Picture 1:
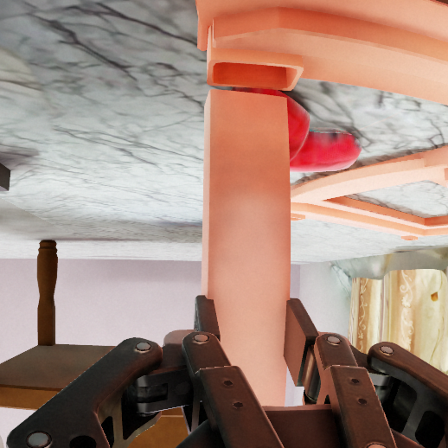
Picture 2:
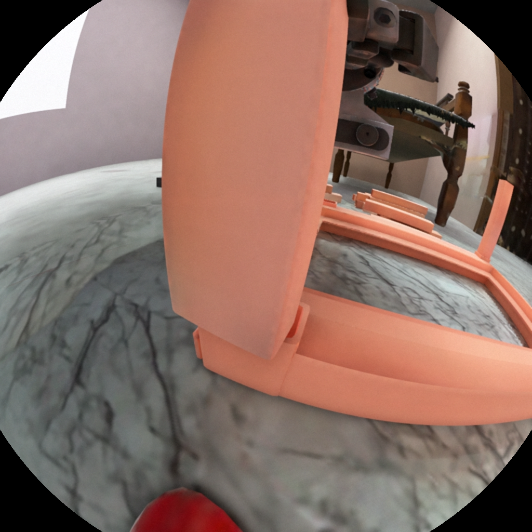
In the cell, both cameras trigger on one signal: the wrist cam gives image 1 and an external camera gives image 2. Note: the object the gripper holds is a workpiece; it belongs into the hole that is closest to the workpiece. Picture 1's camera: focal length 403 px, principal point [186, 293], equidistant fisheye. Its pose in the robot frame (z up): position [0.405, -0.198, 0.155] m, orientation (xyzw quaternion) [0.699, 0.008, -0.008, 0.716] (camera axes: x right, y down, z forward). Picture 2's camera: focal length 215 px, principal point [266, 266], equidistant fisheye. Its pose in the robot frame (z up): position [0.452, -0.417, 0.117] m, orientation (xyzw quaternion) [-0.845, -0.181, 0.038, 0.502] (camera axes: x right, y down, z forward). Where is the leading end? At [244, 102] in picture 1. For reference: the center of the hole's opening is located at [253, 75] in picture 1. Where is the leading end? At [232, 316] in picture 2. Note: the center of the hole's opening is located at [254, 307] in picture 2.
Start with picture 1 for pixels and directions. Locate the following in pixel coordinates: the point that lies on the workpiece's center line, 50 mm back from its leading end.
[245, 204]
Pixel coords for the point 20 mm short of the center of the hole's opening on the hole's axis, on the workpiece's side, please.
[254, 115]
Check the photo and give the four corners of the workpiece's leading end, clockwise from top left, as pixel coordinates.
[209, 88], [288, 97], [275, 114], [203, 107]
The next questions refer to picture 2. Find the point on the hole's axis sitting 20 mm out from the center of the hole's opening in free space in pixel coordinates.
[260, 261]
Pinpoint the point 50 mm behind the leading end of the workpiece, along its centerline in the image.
[246, 142]
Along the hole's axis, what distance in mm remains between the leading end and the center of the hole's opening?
6.7 mm
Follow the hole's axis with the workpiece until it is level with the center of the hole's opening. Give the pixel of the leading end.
[232, 330]
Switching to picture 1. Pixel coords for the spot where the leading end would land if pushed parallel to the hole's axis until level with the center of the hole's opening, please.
[244, 89]
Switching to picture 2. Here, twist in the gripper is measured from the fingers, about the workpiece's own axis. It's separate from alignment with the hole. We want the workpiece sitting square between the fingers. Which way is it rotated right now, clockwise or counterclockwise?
Right now it's rotated clockwise, by 3.3°.
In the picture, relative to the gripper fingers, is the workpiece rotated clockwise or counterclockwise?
It's rotated clockwise.
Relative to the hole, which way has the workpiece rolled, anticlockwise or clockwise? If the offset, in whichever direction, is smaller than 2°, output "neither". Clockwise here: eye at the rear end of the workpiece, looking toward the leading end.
Clockwise
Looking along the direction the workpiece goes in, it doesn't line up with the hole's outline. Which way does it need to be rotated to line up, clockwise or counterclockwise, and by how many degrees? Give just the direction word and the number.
counterclockwise 5.1
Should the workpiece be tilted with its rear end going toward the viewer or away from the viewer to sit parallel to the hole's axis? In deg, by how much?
Toward, 0.8°
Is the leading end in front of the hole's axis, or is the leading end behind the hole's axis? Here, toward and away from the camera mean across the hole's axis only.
In front
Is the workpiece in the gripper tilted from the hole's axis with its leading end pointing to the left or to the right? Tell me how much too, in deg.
Left, 0.3°
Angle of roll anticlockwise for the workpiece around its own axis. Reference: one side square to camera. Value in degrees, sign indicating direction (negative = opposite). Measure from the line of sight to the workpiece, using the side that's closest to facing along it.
-30.7
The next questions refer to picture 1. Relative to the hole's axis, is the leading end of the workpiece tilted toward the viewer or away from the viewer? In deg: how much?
Away, 0.8°
